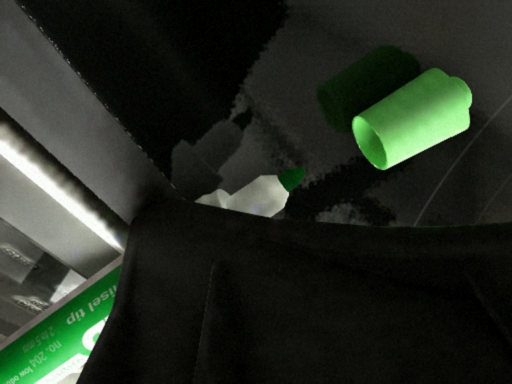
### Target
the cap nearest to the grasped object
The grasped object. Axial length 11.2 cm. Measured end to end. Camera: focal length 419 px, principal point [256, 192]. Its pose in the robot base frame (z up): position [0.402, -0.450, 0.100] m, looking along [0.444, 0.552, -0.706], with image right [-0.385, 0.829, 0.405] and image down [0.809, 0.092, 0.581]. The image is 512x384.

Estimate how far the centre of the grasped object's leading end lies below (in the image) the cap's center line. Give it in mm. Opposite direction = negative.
-2.3

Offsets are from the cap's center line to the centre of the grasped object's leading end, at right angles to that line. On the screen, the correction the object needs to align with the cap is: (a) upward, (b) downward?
(b) downward

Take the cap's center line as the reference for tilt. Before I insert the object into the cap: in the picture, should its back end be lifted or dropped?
Lifted

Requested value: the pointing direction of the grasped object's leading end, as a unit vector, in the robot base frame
[-0.85, 0.51, 0.12]

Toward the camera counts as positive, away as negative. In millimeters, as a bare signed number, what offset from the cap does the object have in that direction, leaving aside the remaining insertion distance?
10.5

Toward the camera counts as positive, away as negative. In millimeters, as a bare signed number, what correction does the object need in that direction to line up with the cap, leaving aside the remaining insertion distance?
-10.5

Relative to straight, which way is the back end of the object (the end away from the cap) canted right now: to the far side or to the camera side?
Far side

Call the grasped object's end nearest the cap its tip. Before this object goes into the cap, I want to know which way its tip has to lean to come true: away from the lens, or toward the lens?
Away from the lens

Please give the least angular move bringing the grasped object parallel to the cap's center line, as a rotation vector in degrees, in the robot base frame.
[-5, -5, -15]

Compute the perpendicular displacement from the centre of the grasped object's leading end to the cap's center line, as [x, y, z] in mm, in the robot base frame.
[6.6, 6.4, -5.6]
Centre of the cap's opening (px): [369, 143]
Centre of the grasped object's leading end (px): [304, 169]
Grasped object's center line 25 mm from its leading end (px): [217, 229]
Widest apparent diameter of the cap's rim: 55 px
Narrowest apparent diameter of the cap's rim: 21 px
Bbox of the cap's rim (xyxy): [353, 118, 386, 167]
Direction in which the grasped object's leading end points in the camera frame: [0.80, -0.57, -0.18]
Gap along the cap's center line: 20.4 mm
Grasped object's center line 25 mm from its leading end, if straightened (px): [208, 223]
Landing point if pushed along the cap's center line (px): [379, 126]
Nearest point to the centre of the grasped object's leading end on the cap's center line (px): [301, 182]
